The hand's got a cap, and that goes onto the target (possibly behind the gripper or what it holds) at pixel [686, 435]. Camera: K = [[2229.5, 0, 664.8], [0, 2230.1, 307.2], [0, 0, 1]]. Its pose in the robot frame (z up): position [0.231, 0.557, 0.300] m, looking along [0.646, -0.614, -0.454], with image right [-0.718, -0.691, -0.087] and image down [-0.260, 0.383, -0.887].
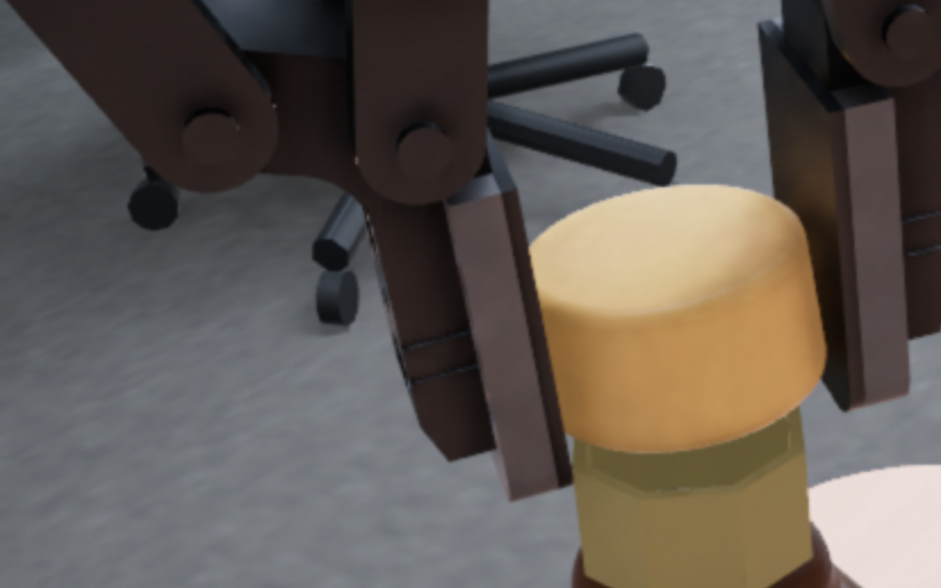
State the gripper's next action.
Tilt the cap's back end 4° to the right, pivoting on its leading end. Shift the cap 7.8 mm toward the viewer. Then slide it straight on.

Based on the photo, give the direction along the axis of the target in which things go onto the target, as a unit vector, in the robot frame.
[0.00, 0.00, -1.00]

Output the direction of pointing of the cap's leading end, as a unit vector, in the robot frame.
[-0.04, -0.05, -1.00]

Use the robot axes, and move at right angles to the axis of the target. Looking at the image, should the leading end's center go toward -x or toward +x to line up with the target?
-x

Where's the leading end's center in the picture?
(683, 379)

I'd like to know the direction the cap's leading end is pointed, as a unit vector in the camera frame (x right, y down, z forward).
[0.15, 0.87, 0.46]

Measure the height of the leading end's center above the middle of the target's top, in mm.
2.3

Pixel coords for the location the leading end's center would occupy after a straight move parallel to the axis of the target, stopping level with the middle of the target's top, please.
(685, 398)
